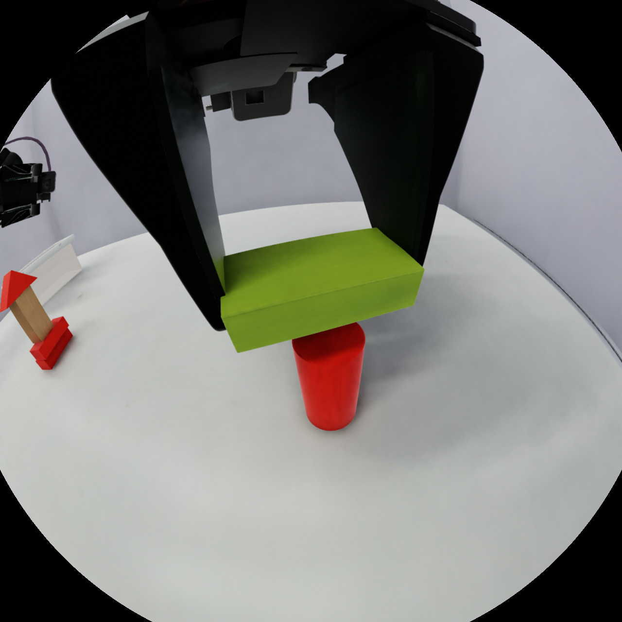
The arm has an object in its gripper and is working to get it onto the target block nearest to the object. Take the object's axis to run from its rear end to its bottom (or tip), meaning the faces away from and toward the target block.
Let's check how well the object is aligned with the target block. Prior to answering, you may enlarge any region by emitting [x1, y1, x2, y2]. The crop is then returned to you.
[150, 150, 450, 450]
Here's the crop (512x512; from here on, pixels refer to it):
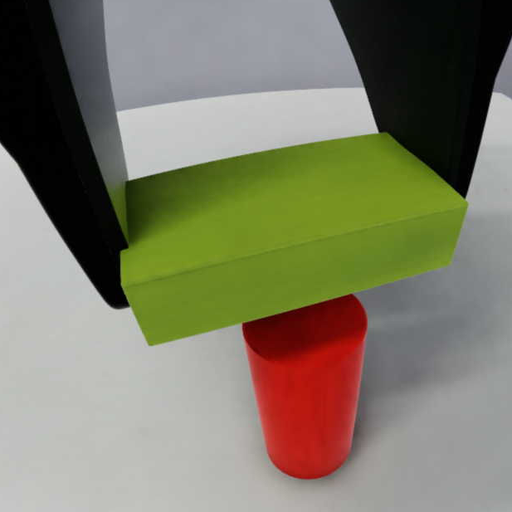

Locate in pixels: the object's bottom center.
[287, 251]

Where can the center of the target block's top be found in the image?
[304, 317]

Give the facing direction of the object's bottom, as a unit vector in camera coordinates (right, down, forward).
[0.05, 0.71, 0.70]

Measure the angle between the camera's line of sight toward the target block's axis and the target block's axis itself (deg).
45

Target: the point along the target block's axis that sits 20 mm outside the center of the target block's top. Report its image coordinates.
[300, 230]

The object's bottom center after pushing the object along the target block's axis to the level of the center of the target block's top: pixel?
[292, 317]

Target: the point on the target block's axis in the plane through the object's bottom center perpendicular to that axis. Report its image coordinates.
[301, 251]

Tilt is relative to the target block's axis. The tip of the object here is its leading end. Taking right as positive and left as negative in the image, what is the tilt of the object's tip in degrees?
-2°

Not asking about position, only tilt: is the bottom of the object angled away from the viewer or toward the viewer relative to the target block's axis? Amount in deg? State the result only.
6 deg away

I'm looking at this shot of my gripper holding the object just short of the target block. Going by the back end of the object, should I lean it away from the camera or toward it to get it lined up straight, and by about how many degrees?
Away from the camera, 6°

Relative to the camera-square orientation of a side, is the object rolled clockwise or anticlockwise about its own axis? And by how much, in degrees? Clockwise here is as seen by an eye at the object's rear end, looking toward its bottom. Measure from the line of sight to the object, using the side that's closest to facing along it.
17 deg anticlockwise
